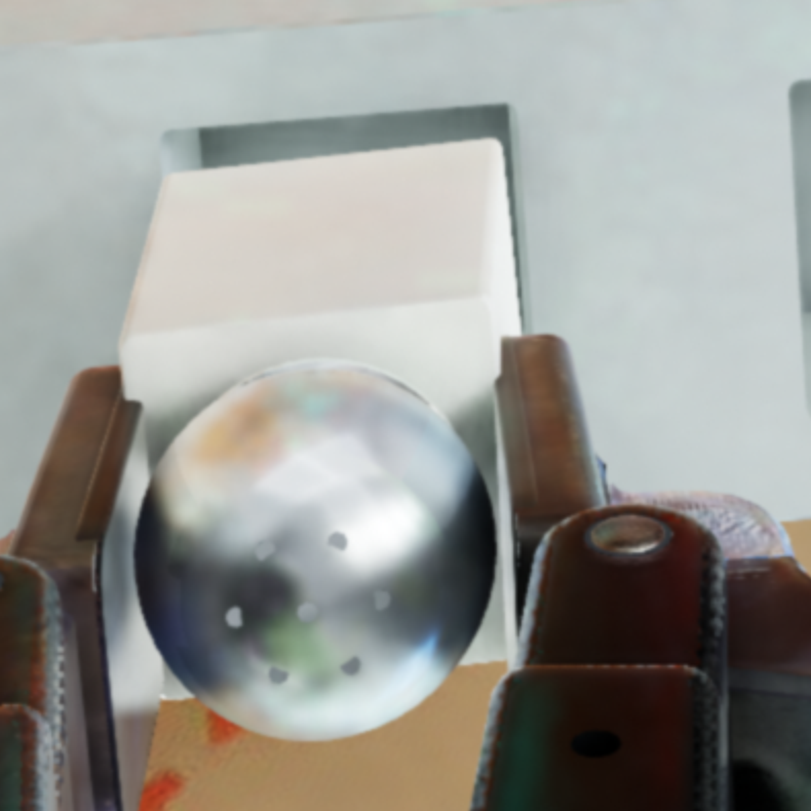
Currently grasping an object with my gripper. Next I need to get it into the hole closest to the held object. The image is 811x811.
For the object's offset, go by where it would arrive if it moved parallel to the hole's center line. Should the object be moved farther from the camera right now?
Yes
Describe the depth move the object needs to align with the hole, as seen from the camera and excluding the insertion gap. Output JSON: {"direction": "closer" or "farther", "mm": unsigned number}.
{"direction": "farther", "mm": 2.3}
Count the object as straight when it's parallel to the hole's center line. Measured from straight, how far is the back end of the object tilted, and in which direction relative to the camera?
4°, toward the camera
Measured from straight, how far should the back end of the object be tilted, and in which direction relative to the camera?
4°, away from the camera
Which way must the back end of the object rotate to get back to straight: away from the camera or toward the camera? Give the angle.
Away from the camera, 4°
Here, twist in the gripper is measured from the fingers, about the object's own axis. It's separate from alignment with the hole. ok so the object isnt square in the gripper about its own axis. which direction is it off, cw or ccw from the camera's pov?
ccw
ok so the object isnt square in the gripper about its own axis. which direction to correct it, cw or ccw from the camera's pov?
cw
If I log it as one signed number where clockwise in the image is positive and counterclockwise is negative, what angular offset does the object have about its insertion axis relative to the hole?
-2°
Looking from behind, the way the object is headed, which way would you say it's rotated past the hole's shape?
Counterclockwise.
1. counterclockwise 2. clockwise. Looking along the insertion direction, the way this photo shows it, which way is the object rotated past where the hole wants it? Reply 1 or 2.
1
